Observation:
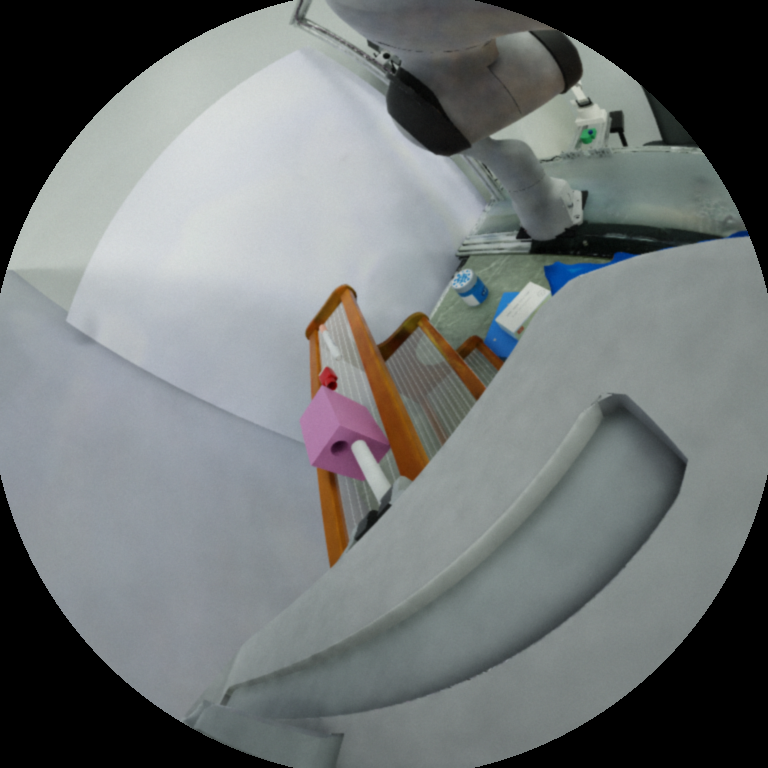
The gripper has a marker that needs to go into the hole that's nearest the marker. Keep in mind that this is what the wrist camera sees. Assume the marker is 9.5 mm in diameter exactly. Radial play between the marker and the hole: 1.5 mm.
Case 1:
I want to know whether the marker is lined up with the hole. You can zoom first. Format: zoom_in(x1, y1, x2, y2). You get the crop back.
zoom_in(300, 400, 400, 500)
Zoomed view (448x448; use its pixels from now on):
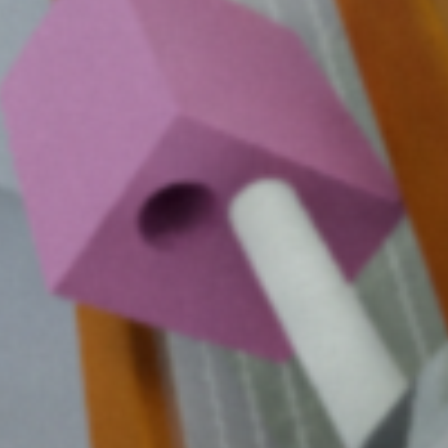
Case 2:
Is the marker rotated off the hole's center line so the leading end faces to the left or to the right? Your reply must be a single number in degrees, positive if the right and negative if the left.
-1
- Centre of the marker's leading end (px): x=262, y=208
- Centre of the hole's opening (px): x=180, y=217
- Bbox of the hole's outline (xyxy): [137, 181, 222, 251]
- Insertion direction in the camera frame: [-0.38, -0.42, 0.82]
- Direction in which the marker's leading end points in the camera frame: [-0.39, -0.42, 0.82]
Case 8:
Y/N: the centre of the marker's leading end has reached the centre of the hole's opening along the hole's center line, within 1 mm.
No
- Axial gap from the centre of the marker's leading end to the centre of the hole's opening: 6.8 mm
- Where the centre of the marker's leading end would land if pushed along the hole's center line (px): x=247, y=179
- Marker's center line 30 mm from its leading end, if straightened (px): x=342, y=358
